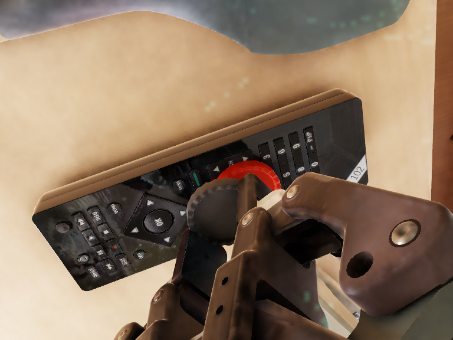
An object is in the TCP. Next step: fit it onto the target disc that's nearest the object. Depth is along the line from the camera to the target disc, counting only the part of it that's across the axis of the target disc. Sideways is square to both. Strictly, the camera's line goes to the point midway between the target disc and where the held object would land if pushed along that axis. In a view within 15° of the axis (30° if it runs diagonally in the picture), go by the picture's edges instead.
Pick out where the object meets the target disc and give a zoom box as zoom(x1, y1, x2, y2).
zoom(110, 100, 320, 310)
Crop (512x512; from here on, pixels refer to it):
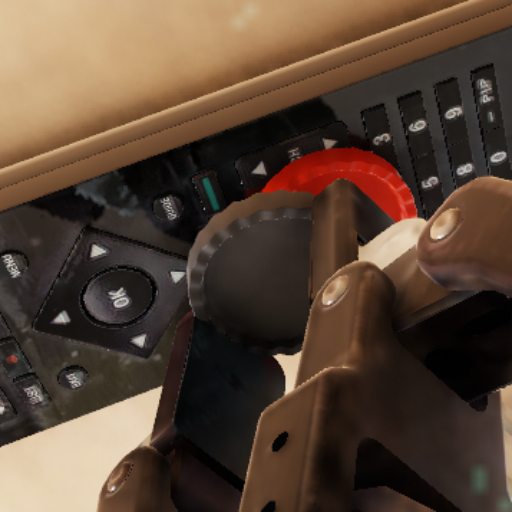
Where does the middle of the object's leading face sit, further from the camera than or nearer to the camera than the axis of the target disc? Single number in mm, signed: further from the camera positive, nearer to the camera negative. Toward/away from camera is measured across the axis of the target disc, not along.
-8
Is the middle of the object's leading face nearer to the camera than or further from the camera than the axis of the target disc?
Nearer
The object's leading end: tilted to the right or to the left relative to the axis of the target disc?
Right
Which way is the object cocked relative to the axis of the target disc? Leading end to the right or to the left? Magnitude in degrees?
6.8° right
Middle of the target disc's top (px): [337, 235]
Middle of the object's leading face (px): [278, 265]
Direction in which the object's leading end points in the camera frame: [-0.12, -0.53, 0.84]
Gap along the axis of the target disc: 11 mm
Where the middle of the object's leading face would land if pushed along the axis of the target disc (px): [264, 230]
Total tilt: 7.0°
